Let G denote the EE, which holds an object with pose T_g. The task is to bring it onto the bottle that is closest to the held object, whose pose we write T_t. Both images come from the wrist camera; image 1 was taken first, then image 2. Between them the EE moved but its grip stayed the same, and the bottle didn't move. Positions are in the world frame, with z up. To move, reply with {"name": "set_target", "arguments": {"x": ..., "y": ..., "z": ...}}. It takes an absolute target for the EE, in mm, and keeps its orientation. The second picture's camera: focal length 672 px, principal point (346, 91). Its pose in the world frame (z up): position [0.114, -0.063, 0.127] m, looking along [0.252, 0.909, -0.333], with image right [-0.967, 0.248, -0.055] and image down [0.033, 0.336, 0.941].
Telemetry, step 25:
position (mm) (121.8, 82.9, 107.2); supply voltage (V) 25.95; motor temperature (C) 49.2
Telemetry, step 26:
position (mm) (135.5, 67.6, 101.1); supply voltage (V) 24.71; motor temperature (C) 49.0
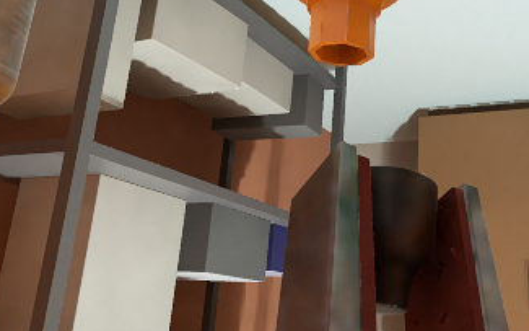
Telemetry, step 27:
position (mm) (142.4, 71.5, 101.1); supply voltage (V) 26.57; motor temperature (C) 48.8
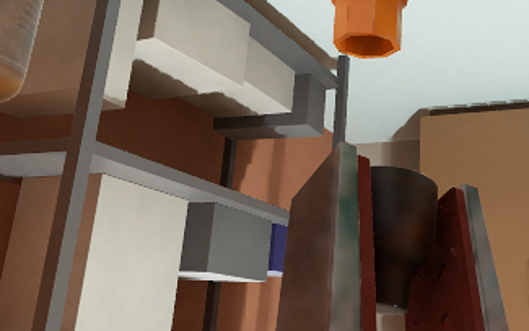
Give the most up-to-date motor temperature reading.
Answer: 48.8 C
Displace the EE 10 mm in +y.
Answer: {"name": "set_target", "arguments": {"x": 142.4, "y": 81.5, "z": 101.1}}
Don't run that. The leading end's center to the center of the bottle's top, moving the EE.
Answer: {"name": "set_target", "arguments": {"x": 148.4, "y": 69.9, "z": 70.9}}
